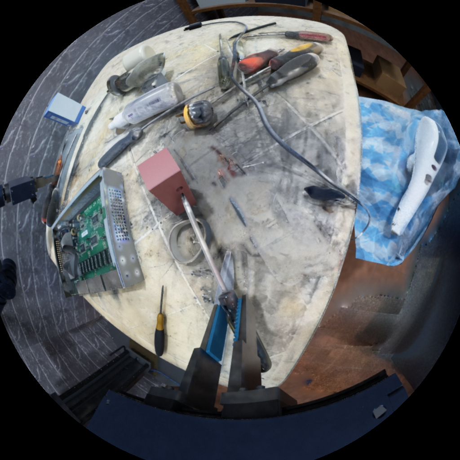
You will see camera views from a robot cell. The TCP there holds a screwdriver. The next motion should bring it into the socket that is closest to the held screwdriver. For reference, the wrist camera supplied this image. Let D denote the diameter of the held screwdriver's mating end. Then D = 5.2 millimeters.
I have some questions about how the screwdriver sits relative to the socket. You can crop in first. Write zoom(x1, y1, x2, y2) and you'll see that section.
zoom(140, 160, 240, 260)
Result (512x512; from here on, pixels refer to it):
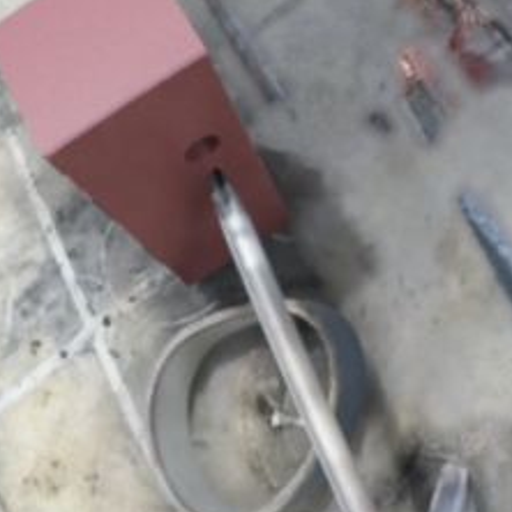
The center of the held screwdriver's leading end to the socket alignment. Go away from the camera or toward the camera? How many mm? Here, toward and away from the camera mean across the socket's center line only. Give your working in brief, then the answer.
Leading end at (214, 168), socket at (202, 148)
Gap along the axis ≈ 1.1 mm
Pushed straight in, it lands at (211, 164)
Its miss has a component of 18.4 px away from the camera
Scale that way ≈ 2.5 px/mm
Offset = 18.4 / 2.5 = 7.4 mm
Answer: toward, 7.4 mm
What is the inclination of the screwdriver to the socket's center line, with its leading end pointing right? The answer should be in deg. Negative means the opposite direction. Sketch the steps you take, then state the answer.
Leading end at (214, 168)
50 mm back along its center line: (316, 416)
If it were straight, that would be at (357, 395)
The difference has a component of 45.5 px left
At about 5.9 px/mm, that's 45.5 / 5.9 = 7.7 mm
Its back end leans asin(7.7 / 50) = 9° that way, so its leading end points right
Answer: 9
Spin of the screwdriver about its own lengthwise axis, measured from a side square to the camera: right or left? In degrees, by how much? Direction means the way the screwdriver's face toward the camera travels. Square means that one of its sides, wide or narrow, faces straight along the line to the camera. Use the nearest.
Hard to tell from this view: somewhere between 46° left and 7° left. A closer look or another angle would help.
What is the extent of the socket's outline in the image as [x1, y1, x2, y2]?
[184, 135, 219, 161]
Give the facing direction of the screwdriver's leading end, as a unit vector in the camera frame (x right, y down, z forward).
[-0.42, -0.89, 0.16]
